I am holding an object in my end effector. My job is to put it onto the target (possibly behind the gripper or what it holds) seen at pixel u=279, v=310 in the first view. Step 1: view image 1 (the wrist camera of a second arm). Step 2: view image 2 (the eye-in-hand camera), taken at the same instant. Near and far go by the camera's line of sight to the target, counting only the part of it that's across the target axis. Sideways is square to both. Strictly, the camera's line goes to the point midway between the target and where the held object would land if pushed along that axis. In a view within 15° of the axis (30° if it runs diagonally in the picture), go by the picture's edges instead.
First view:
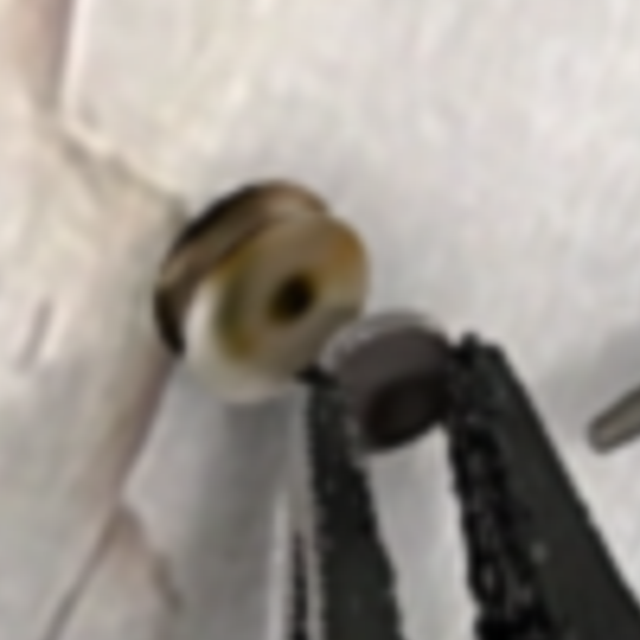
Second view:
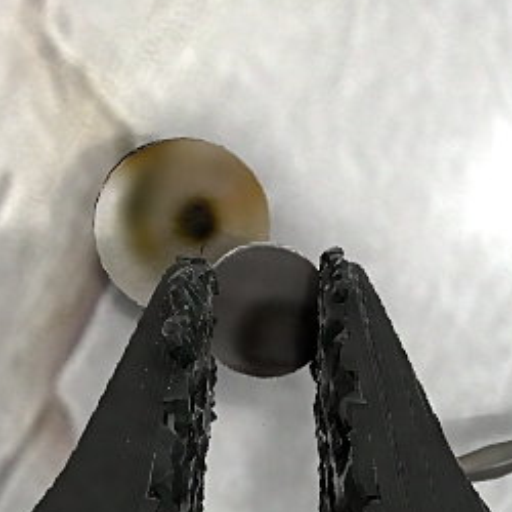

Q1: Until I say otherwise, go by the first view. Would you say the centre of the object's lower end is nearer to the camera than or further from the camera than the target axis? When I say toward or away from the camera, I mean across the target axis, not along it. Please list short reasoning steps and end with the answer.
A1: Leading end at (381, 371), target at (279, 310)
Gap along the axis ≈ 5.5 mm
Pushed straight on, it lands at (358, 347)
Its miss has a component of 81.5 px further from the camera
Scale that way ≈ 6.12 px/mm
Offset = 81.5 / 6.12 = 13.3 mm
=> Further

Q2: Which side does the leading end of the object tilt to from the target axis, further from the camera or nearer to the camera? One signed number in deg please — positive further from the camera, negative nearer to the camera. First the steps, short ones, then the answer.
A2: Leading end at (381, 371)
10 mm back along its center line: (405, 422)
If it were straight, that would be at (425, 416)
The difference has a component of 7.9 px nearer to the camera
At about 5.94 px/mm, that's 7.9 / 5.94 = 1.3 mm
Its rear end leans asin(1.3 / 10) = 7° that way, so its leading end points further from the camera
=> 7
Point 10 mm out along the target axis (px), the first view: (322, 355)
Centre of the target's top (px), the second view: (184, 227)
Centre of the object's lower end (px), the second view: (264, 306)
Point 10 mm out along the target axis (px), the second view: (195, 236)
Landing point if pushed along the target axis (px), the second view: (255, 298)
